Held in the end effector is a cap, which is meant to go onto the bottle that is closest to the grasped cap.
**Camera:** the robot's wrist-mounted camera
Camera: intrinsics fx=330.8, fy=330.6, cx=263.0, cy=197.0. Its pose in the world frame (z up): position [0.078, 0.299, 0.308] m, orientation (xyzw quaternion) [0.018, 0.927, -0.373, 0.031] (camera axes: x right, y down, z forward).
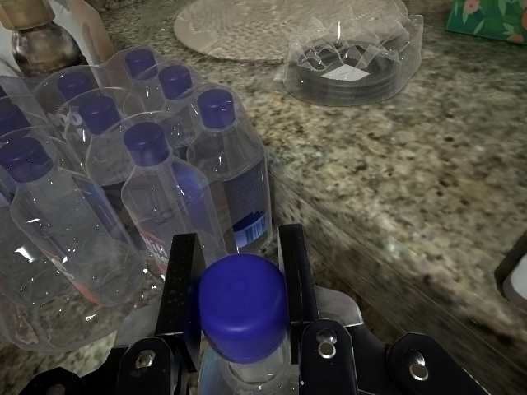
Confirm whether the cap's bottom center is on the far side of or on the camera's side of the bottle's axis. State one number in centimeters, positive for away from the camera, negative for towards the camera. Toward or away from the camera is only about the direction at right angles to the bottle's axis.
-0.15
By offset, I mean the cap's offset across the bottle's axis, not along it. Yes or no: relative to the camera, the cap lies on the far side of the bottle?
No
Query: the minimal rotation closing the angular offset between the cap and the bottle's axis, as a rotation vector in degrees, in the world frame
[-3, 0, 0]
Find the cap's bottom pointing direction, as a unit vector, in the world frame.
[-0.01, 0.06, -1.00]
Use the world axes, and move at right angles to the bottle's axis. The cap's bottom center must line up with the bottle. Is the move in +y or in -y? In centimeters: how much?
-y, 0.16 cm
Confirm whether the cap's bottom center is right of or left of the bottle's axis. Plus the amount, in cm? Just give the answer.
left, 0.05 cm
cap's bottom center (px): (246, 319)
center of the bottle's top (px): (252, 337)
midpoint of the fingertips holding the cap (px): (240, 249)
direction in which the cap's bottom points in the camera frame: [0.08, 0.73, 0.68]
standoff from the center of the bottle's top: 1.97 cm
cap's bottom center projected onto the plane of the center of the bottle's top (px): (251, 341)
